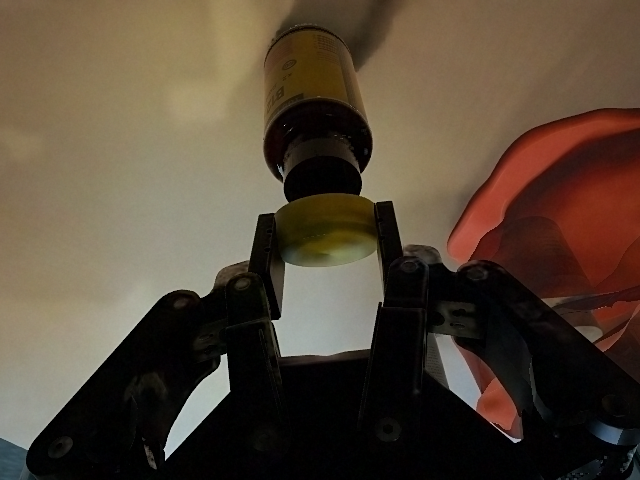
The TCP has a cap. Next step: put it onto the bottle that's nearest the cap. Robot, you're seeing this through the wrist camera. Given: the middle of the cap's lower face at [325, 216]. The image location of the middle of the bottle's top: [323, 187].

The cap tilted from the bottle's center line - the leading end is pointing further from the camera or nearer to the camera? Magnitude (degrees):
Nearer, 23°

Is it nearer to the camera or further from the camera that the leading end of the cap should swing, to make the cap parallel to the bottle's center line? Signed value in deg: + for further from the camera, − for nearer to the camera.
23

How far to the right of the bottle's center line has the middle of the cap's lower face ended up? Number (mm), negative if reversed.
-0.4

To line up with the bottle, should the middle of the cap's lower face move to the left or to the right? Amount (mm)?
Right, 0.4 mm

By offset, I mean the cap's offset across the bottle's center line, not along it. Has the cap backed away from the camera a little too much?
No

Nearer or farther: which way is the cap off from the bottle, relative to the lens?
Nearer

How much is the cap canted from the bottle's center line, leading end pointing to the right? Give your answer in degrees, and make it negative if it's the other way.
0
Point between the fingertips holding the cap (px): [327, 227]
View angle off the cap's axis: 66°
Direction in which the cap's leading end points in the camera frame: [-0.10, -0.93, 0.36]
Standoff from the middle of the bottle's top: 19.1 mm
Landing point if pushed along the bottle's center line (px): [321, 184]
